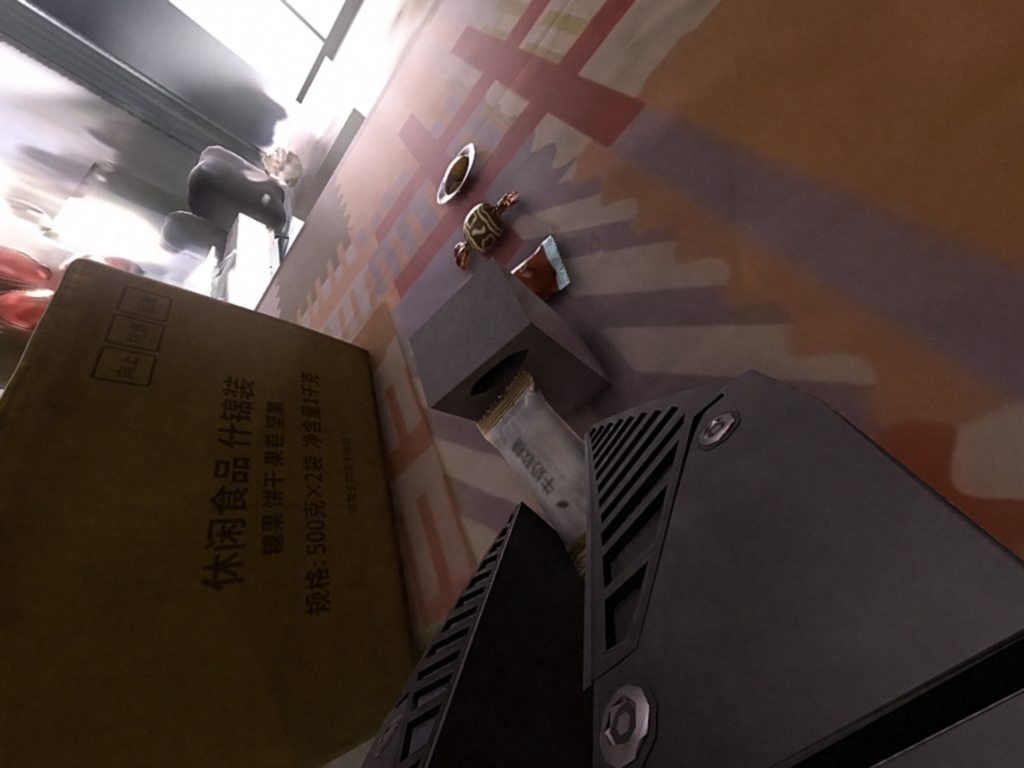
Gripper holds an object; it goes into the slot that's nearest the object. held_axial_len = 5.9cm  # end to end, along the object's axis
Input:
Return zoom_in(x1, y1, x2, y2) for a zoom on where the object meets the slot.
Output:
zoom_in(400, 310, 670, 580)
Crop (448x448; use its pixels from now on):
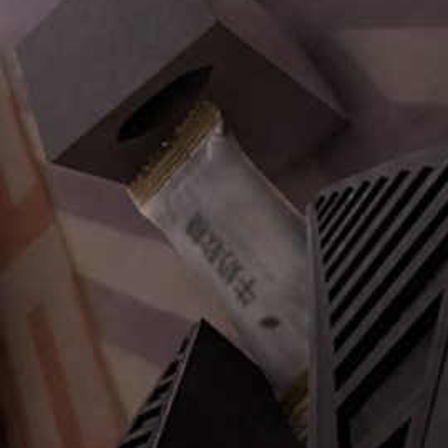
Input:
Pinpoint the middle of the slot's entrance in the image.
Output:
x=164, y=105
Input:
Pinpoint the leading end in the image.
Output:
x=164, y=143
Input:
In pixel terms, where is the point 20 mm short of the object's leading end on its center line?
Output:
x=223, y=214
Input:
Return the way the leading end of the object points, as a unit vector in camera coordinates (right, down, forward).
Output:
[-0.55, -0.62, 0.56]
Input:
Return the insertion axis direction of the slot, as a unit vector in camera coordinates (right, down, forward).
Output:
[-0.35, -0.77, 0.53]
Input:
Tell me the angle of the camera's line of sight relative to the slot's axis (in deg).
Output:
55
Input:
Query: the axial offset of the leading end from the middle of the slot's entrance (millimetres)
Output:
4.1
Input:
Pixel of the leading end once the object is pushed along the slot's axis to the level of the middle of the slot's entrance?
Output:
x=157, y=126
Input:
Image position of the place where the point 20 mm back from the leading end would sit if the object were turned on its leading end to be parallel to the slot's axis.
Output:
x=201, y=231
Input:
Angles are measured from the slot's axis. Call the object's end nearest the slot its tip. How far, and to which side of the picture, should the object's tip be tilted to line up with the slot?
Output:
14° to the right
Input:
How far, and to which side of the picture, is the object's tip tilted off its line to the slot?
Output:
14° to the left
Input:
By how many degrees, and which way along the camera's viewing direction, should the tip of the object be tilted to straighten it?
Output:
4° toward the camera
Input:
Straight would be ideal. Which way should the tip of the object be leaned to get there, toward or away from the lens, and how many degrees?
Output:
Toward the lens, 4°
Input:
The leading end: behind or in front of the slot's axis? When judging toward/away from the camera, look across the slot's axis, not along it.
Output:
behind
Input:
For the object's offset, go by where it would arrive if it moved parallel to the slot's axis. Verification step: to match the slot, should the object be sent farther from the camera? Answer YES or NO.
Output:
NO
